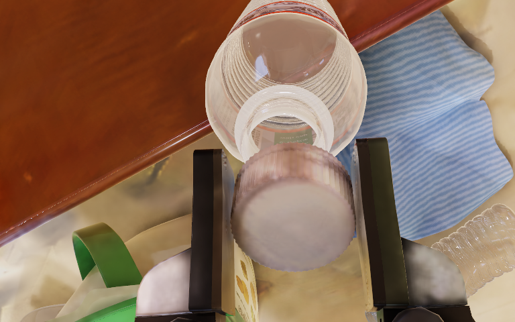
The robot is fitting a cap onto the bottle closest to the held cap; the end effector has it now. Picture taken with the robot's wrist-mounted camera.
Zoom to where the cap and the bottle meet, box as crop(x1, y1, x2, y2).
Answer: crop(210, 102, 430, 322)
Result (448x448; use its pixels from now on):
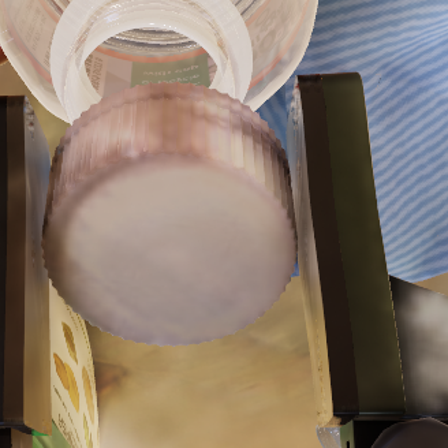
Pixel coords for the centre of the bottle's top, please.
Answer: (149, 98)
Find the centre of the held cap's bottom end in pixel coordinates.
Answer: (169, 182)
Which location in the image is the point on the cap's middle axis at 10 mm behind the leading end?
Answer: (168, 231)
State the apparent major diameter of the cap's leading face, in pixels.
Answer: 239 px
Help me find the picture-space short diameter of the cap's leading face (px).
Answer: 193 px
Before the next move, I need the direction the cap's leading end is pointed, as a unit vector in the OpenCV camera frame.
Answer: [0.06, -0.53, 0.85]
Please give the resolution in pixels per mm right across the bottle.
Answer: 6.9
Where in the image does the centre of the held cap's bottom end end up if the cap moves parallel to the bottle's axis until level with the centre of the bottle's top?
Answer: (168, 116)
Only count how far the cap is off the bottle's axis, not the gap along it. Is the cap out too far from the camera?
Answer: Yes
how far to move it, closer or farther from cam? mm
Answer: closer, 2.8 mm
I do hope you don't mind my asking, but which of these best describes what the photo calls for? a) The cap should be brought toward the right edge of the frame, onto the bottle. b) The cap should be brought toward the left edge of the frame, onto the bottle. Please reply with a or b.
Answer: b
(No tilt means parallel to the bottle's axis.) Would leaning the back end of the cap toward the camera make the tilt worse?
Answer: No
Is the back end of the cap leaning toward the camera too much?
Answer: No
